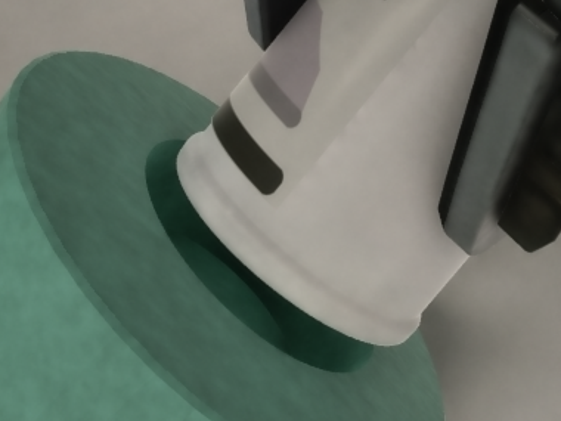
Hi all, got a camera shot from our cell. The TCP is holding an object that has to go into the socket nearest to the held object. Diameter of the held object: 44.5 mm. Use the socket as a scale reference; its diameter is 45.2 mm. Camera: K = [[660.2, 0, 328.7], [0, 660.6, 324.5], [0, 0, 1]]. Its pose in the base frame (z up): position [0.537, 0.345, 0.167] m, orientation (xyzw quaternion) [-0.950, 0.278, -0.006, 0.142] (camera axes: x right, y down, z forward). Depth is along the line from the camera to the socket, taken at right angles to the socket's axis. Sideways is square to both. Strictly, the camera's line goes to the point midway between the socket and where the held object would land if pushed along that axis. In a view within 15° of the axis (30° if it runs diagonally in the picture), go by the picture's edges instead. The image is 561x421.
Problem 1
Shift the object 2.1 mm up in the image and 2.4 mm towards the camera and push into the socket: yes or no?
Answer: No. Swing the object's rear end 6 degrees down in the image and 5 degrees towards the camera, pivoting on its leading end. Then make that move, and slide it straight in.

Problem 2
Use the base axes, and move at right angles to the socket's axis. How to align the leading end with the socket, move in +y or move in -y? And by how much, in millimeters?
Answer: +y, 0.9 mm

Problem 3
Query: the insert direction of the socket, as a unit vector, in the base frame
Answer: [-0.86, 0.00, -0.50]

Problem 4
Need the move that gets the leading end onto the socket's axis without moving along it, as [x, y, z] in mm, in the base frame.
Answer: [-1.5, 0.9, 2.7]

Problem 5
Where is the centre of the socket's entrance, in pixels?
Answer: (271, 251)

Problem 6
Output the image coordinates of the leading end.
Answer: (295, 247)

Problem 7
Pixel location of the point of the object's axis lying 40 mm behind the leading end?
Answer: (480, 30)

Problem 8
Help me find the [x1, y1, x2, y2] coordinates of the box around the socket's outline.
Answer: [145, 139, 373, 372]

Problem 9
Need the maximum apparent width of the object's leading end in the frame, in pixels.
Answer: 292 px

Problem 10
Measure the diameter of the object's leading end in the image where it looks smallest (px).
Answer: 85 px

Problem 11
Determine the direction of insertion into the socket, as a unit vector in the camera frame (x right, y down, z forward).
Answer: [-0.70, 0.59, 0.40]

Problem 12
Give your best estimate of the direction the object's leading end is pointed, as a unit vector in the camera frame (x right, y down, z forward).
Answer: [-0.64, 0.69, 0.34]

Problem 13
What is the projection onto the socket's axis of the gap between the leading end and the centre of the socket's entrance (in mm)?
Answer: 2.4 mm

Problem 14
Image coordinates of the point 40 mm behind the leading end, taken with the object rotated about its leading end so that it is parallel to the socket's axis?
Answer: (502, 51)

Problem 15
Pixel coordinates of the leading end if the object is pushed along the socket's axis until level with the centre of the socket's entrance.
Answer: (285, 256)

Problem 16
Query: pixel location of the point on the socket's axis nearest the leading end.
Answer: (282, 241)
